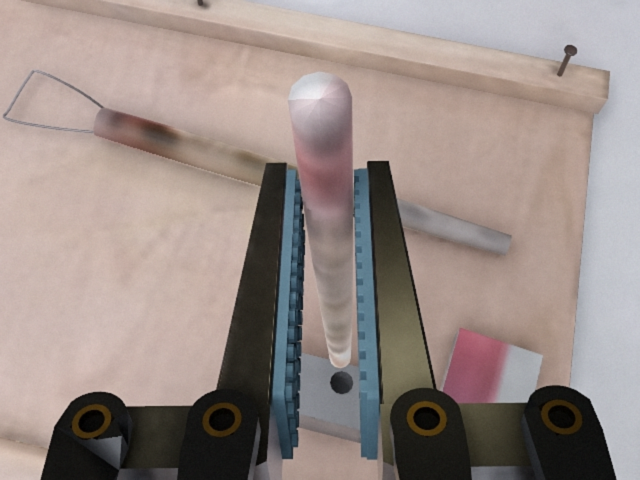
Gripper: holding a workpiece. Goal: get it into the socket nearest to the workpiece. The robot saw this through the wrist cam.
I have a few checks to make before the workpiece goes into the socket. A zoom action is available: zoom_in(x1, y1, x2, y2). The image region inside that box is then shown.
zoom_in(290, 310, 390, 410)
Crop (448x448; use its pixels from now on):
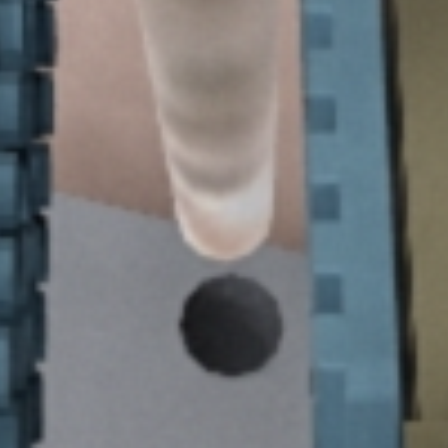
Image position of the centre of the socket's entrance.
[231, 325]
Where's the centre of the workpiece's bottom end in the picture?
[224, 213]
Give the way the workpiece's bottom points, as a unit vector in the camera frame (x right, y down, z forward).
[0.04, 0.38, 0.92]
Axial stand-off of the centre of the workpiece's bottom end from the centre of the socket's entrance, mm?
Hard to tell from nearly end-on: roughly 11 to 46 mm. A look from the side would help.
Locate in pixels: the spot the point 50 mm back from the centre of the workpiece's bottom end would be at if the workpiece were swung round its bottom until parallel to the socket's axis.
[258, 42]
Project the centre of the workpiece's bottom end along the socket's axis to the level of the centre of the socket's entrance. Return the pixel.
[207, 303]
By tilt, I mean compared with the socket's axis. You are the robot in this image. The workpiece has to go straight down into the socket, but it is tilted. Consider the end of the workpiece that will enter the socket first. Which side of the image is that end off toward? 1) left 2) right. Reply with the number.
2
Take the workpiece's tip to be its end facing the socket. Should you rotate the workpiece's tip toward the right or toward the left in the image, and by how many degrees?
Toward the left, 4°
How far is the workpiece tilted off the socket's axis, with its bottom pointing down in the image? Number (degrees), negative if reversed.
-1
